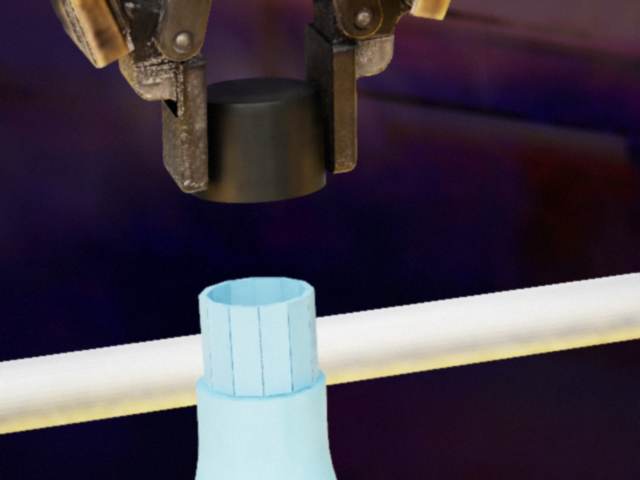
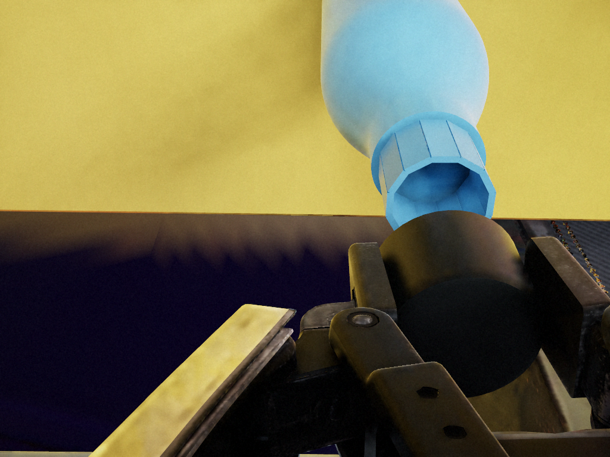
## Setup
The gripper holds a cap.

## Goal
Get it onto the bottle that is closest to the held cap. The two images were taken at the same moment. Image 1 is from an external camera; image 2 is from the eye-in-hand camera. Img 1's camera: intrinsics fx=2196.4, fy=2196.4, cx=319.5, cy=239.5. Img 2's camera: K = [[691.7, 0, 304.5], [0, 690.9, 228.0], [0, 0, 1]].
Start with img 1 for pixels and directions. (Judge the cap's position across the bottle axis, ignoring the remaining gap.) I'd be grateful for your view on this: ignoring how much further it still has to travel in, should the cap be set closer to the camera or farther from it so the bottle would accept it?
closer
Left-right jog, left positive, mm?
2 mm
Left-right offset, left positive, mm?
-2 mm
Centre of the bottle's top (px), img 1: (256, 291)
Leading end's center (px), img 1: (258, 186)
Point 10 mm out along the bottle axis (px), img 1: (254, 256)
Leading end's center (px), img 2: (443, 272)
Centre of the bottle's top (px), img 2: (440, 204)
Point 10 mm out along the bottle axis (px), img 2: (446, 223)
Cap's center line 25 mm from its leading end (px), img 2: (463, 337)
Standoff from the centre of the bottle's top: 29 mm
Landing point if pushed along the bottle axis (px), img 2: (427, 213)
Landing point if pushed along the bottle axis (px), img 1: (264, 287)
